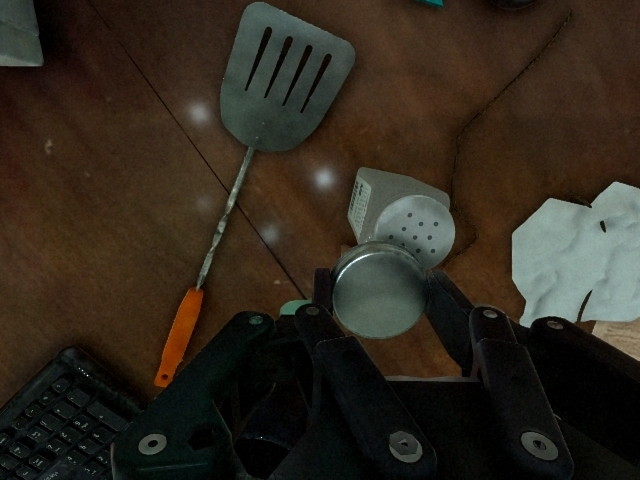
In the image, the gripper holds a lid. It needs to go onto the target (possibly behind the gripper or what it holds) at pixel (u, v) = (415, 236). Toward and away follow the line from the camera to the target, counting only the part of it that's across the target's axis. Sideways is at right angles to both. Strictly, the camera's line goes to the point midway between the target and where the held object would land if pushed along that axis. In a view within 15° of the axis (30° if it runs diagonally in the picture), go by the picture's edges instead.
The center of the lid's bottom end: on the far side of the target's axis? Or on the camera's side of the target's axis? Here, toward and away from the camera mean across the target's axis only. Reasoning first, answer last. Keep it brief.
Leading end at (376, 285), target at (415, 236)
Gap along the axis ≈ 14.6 mm
Pushed straight on, it lands at (372, 273)
Its miss has a component of 10.8 px away from the camera
Scale that way ≈ 1.9 px/mm
Offset = 10.8 / 1.9 = 5.7 mm
Answer: far side
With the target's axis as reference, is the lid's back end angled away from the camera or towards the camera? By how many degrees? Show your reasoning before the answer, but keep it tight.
If it were straight, the lid would be seen about 26° from end-on
It's seen about 27° from end-on
Its back end leans 27 - 26 = 1° away from the camera, so its leading end points towards the camera
Answer: away, 1°
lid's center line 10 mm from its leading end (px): (380, 295)
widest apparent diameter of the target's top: 83 px
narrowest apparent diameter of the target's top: 75 px
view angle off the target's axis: 22°
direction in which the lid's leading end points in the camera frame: [-0.01, -0.31, 0.95]
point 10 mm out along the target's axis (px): (421, 242)
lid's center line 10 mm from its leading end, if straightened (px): (380, 295)
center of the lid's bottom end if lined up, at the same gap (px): (423, 245)
